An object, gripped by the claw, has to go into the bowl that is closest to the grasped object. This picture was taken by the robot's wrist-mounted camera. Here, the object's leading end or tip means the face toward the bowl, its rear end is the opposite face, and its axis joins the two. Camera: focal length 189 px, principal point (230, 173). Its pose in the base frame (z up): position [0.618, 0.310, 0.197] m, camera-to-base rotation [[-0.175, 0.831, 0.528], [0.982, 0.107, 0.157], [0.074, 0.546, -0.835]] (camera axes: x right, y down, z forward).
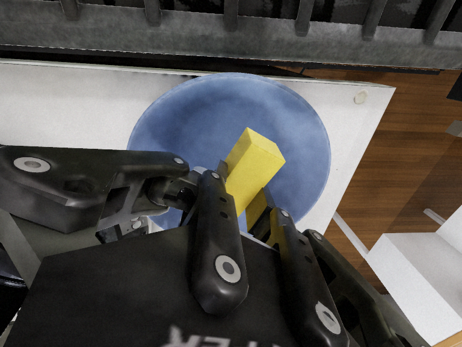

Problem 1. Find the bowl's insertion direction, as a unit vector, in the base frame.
[0.00, 0.00, -1.00]
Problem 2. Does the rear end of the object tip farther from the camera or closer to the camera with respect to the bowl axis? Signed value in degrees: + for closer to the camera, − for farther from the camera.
-1
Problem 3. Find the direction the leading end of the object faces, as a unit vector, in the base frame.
[-0.03, 0.02, -1.00]
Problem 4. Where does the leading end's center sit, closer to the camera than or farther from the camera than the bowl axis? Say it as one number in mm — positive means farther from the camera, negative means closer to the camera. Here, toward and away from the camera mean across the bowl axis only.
-10.7
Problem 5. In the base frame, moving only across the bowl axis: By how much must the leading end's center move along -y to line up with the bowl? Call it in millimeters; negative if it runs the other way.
-0.8
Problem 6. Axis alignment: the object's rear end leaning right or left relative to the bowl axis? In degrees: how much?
left, 1 deg
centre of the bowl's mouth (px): (230, 184)
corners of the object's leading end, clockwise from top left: (246, 126), (276, 143), (222, 212), (196, 202)
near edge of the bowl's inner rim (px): (215, 77)
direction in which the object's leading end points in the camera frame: [-0.05, -0.57, 0.82]
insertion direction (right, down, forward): [-0.07, -0.55, 0.83]
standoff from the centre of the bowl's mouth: 3.6 mm
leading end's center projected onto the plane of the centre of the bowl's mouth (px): (232, 173)
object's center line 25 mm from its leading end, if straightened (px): (235, 195)
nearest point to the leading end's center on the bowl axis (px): (231, 186)
